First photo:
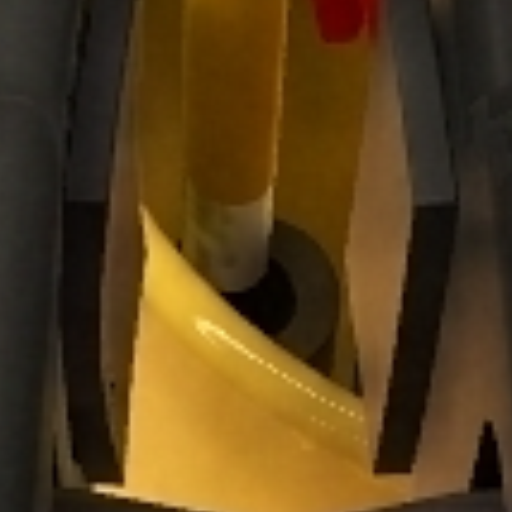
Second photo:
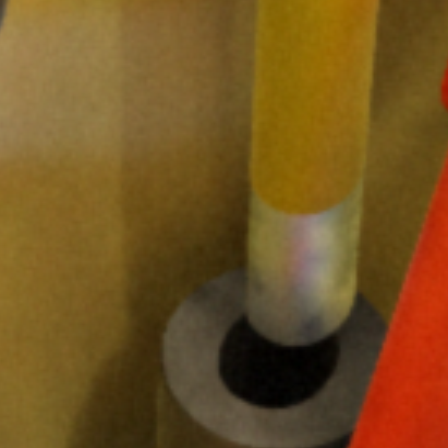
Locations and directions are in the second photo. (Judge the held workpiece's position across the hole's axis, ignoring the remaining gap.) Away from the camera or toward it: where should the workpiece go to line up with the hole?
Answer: Toward it

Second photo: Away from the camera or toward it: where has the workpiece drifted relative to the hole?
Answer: Away from it

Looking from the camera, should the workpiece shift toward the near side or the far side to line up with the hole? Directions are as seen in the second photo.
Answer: Near side

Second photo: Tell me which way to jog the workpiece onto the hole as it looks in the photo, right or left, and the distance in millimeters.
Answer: Left, 1.1 millimeters

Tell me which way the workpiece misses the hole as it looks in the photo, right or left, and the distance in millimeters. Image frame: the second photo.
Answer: Right, 1.1 millimeters

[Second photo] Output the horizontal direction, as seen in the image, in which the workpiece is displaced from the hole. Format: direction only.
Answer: right
